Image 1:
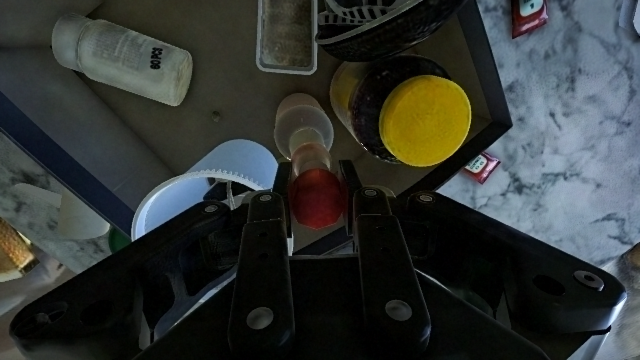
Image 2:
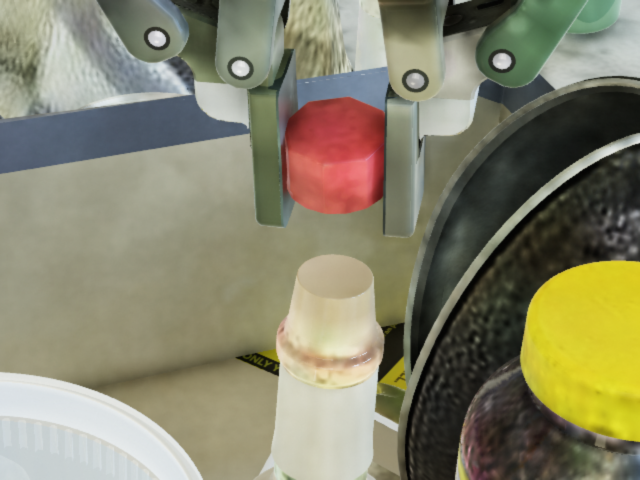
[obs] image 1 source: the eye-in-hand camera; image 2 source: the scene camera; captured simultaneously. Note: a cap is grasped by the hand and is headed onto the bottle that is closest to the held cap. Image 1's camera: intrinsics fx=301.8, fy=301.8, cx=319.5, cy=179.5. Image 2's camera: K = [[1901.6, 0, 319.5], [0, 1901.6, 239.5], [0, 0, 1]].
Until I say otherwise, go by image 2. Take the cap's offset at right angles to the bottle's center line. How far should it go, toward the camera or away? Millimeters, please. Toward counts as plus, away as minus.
+2 mm
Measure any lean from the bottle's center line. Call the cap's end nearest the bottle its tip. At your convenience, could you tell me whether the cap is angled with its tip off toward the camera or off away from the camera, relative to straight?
Away
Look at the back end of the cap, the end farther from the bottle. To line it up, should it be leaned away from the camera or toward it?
Away
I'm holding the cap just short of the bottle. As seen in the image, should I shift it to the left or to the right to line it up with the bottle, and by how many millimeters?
To the right, 1 mm
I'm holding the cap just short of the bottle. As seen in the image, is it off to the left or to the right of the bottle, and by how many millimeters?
To the left, 1 mm
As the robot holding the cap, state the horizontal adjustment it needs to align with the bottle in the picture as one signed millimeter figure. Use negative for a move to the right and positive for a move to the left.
-1 mm
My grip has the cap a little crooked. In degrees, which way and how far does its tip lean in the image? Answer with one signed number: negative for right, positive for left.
-4°
